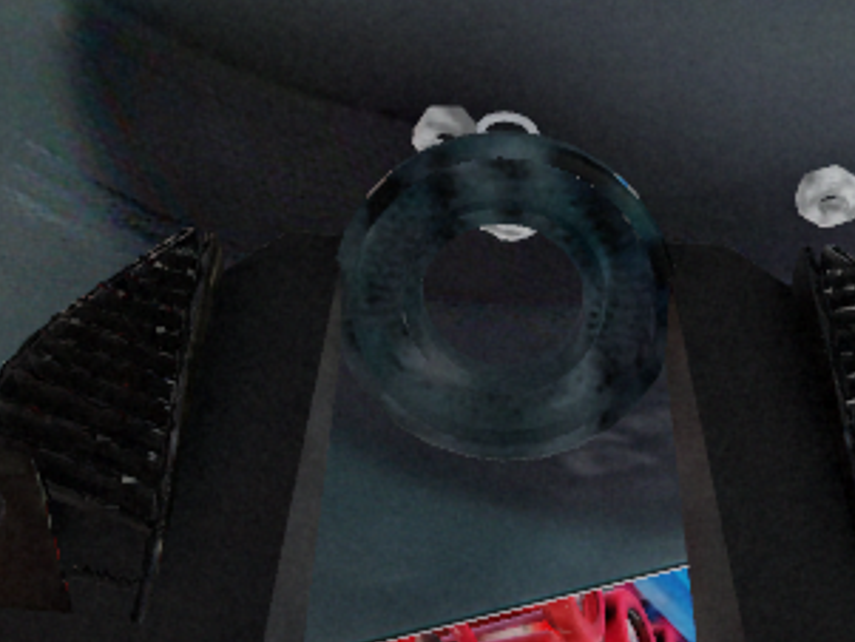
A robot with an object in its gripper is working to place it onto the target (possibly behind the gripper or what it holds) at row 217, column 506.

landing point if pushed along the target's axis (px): x=503, y=216
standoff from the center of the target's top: 15.1 mm
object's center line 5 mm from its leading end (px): x=502, y=303
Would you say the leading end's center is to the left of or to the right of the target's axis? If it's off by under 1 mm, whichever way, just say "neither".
neither
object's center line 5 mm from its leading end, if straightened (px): x=502, y=316
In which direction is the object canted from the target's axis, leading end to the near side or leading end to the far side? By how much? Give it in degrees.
far side, 26°
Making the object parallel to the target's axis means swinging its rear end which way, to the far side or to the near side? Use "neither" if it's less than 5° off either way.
far side
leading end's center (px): x=502, y=289
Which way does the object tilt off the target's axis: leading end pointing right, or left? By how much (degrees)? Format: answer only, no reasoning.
right, 1°
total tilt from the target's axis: 26°
